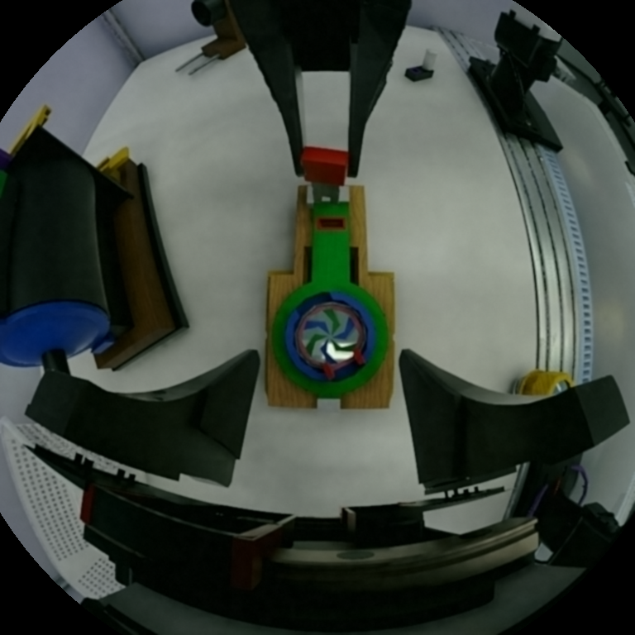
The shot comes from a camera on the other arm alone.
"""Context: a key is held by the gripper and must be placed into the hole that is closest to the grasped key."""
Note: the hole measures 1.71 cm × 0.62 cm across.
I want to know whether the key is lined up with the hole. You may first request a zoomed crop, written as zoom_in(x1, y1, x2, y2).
zoom_in(270, 140, 390, 260)
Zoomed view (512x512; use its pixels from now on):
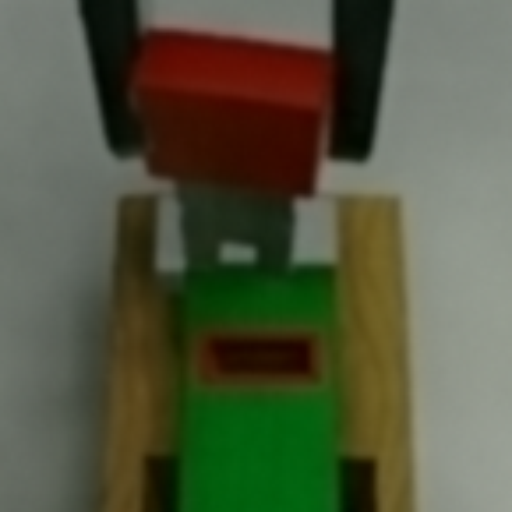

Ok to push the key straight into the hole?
Not yet. Swing the key's rear end 3 degrees farther from the camera, pivoting on its bottom. Roll it 10 degrees counterclockwise, as seen from its rear end. Shift the key 2.8 mm right. Then guide it straight in.

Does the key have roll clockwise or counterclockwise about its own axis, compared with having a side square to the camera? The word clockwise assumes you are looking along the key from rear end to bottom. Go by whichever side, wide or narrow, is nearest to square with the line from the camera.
clockwise

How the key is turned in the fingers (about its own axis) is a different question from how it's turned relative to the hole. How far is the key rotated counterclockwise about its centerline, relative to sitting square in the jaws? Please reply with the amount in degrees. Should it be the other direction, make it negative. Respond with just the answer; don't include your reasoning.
-10
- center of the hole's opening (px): (259, 357)
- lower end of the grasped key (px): (240, 269)
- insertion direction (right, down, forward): [0.05, 0.08, 1.00]
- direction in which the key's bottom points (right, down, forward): [0.05, 0.03, 1.00]
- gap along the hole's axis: 32.3 mm
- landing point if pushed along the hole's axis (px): (243, 357)
